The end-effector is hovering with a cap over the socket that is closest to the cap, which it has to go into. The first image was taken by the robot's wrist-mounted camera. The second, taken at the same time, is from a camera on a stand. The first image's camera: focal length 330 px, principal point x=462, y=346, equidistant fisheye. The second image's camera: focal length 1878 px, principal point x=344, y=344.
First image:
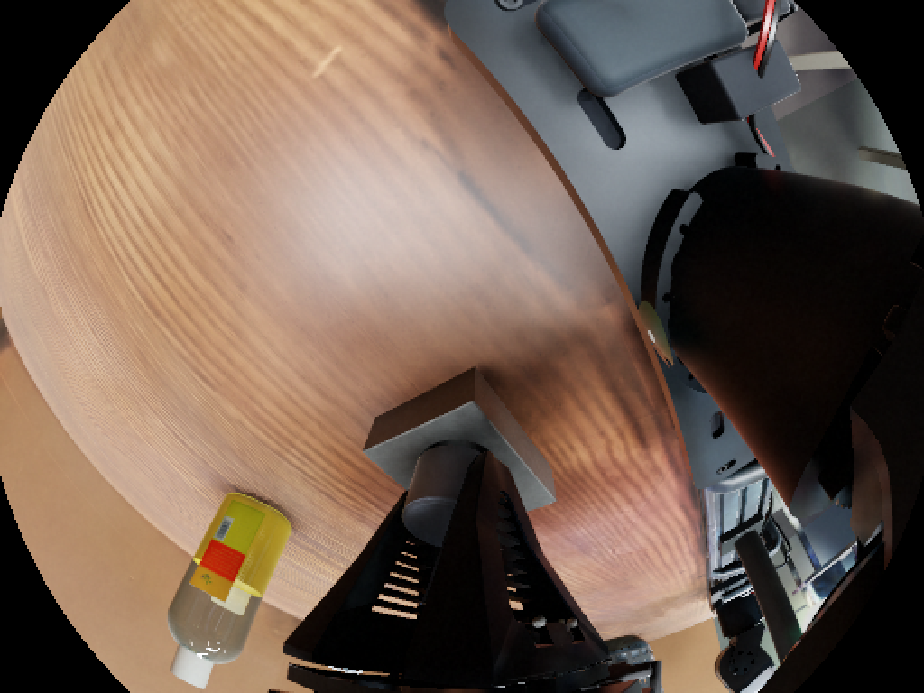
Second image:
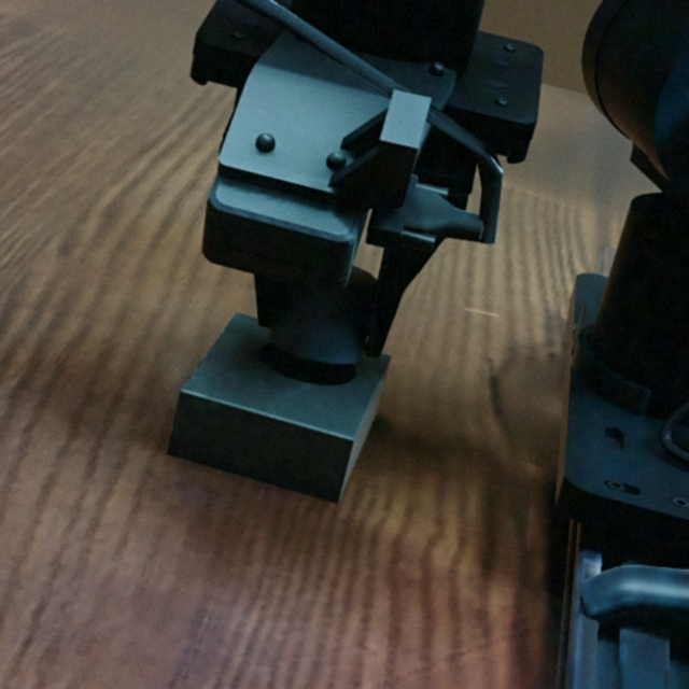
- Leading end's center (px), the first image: x=456, y=474
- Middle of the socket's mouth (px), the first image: x=458, y=467
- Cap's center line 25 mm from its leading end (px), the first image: x=446, y=525
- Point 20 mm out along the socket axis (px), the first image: x=454, y=506
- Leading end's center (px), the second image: x=315, y=346
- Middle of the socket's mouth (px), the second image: x=308, y=362
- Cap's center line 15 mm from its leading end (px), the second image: x=325, y=303
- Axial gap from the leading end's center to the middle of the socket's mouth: 6 mm
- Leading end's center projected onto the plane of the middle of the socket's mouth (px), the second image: x=311, y=361
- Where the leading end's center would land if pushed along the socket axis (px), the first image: x=456, y=463
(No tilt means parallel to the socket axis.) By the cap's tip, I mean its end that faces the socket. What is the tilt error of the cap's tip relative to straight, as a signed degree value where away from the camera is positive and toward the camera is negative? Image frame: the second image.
-5°
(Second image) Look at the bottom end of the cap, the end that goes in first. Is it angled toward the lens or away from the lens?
toward
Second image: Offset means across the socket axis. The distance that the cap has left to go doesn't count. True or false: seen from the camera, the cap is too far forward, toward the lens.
False
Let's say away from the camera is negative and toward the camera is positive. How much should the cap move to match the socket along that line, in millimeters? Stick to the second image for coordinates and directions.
+2 mm
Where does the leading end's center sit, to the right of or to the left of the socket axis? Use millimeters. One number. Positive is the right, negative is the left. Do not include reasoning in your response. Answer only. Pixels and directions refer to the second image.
+1
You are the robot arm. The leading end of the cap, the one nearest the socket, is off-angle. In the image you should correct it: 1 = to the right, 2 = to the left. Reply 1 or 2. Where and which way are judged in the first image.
2
